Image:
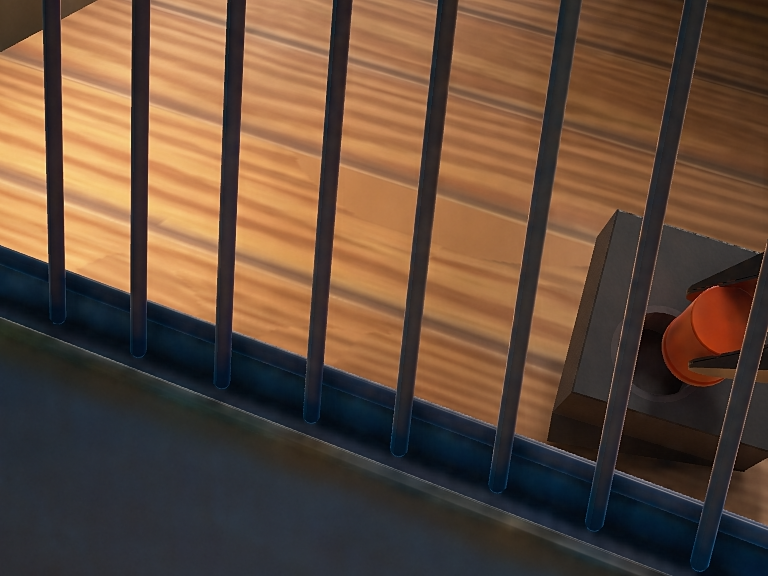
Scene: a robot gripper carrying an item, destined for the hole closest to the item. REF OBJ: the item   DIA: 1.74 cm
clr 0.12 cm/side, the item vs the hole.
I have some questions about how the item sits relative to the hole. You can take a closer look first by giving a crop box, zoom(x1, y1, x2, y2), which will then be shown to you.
zoom(548, 270, 768, 490)
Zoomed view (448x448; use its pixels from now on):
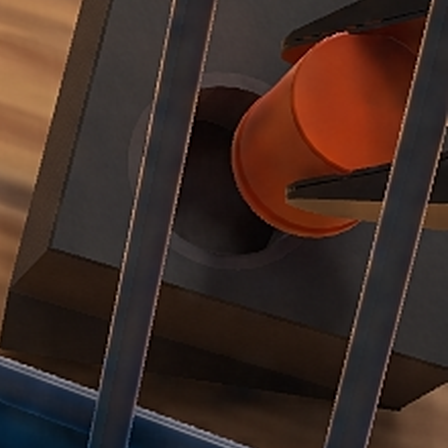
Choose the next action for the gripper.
Move the item 7.6 mm to the left. Then guide it straight in.
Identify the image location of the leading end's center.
(307, 162)
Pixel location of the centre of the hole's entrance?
(227, 170)
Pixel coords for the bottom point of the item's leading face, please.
(311, 238)
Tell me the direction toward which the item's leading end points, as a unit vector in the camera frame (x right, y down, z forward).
[-0.08, 0.30, 0.95]
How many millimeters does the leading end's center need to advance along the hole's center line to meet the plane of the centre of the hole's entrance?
5.3 mm
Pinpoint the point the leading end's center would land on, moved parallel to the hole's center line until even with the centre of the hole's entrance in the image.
(293, 174)
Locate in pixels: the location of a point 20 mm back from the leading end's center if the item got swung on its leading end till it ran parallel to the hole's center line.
(362, 114)
